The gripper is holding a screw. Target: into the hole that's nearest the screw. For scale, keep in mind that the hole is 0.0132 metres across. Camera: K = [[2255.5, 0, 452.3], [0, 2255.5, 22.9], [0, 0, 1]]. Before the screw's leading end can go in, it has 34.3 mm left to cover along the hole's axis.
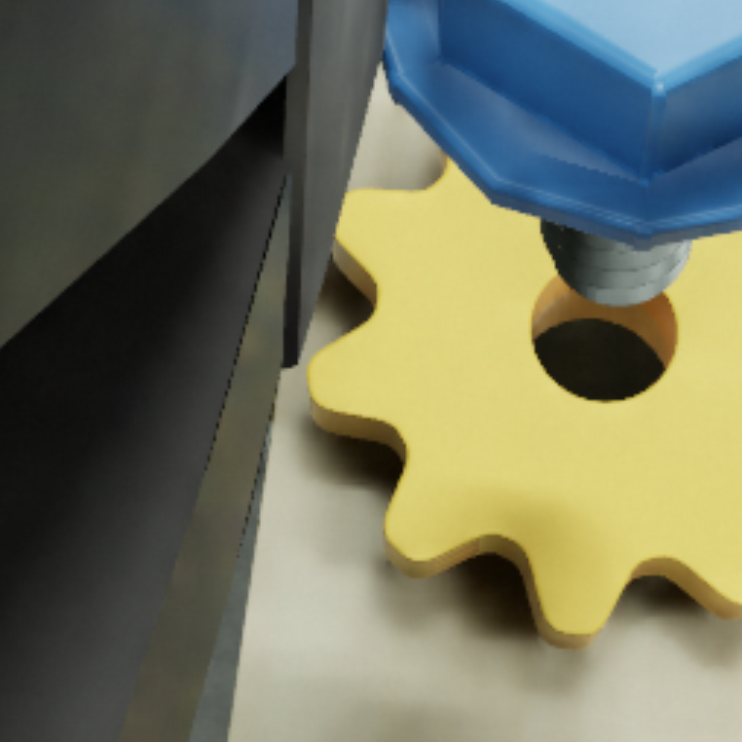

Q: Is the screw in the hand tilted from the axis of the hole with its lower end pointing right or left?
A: Right

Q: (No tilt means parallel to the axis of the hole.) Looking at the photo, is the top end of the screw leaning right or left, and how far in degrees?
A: Left, 3°

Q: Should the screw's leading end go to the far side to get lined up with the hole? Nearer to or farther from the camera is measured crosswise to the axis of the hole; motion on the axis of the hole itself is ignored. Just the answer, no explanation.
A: Yes

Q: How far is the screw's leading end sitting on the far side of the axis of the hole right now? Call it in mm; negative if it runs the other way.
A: -3.4
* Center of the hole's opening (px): [604, 329]
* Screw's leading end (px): [619, 243]
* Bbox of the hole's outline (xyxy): [530, 258, 677, 401]
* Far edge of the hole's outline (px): [624, 262]
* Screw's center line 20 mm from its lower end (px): [634, 143]
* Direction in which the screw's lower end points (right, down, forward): [0.02, 0.43, 0.90]
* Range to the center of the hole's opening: 20.8 cm
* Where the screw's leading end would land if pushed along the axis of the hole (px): [584, 361]
